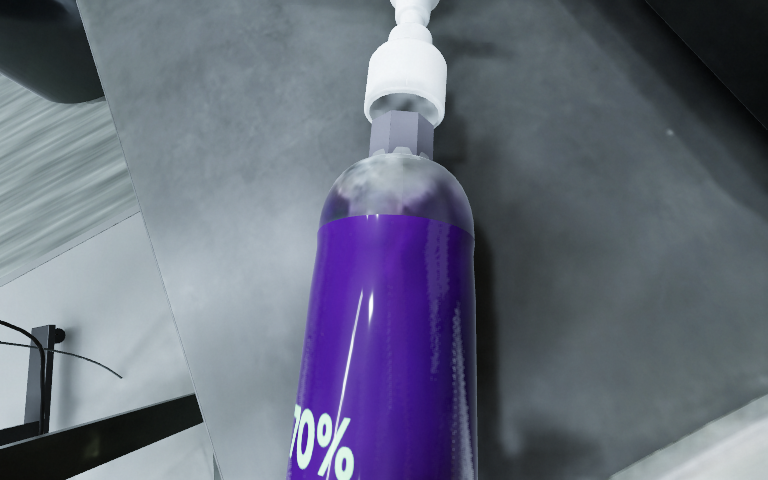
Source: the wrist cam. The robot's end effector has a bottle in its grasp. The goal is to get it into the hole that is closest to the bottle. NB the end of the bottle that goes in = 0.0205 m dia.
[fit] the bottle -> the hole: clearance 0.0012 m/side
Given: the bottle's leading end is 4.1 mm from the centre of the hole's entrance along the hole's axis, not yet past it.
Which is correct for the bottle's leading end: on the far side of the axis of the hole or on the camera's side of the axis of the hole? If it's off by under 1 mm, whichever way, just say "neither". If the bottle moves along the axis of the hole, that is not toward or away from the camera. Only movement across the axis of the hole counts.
Far side
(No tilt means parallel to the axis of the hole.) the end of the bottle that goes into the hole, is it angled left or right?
left
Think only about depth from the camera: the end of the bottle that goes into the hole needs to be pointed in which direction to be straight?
Toward the camera
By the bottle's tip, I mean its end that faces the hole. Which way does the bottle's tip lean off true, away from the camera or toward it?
Away
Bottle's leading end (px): (401, 130)
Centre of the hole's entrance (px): (403, 114)
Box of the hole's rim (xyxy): [369, 92, 438, 133]
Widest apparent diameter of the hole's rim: 69 px
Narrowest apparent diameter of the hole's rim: 40 px
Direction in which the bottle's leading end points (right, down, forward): [0.06, -0.95, 0.30]
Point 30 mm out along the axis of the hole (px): (396, 199)
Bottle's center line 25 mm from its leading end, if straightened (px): (395, 199)
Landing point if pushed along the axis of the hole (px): (402, 119)
